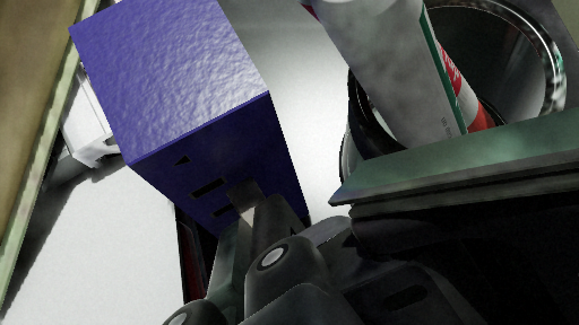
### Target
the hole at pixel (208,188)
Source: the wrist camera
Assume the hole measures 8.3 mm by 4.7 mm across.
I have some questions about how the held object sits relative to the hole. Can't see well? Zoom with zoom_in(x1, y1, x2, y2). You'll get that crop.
zoom_in(170, 130, 290, 250)
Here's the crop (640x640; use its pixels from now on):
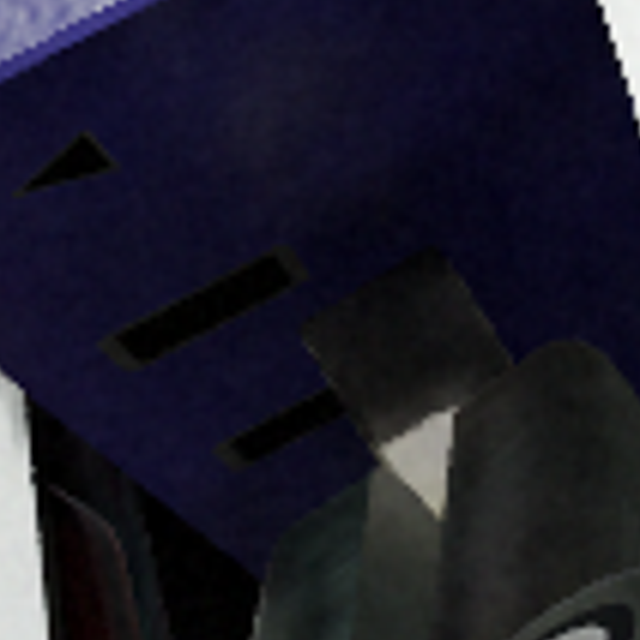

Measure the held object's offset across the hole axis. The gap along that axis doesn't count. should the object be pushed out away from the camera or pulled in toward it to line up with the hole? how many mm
pushed out away from the camera, 1.4 mm

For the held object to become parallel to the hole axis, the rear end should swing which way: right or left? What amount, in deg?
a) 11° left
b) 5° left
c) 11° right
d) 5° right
b

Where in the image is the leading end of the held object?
(369, 288)

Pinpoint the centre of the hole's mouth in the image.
(206, 309)

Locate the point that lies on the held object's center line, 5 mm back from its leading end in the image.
(425, 377)

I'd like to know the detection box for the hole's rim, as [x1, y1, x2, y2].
[112, 252, 296, 364]

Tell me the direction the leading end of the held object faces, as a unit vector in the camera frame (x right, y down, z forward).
[-0.53, -0.82, 0.20]

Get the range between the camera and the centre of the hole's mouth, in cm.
13.2 cm

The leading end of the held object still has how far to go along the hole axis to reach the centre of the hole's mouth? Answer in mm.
3.2 mm

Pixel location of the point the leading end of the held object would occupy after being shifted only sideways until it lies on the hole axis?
(234, 366)

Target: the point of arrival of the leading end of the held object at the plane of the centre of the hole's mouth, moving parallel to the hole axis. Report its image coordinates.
(340, 231)

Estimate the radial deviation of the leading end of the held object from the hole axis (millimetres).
7.3 mm
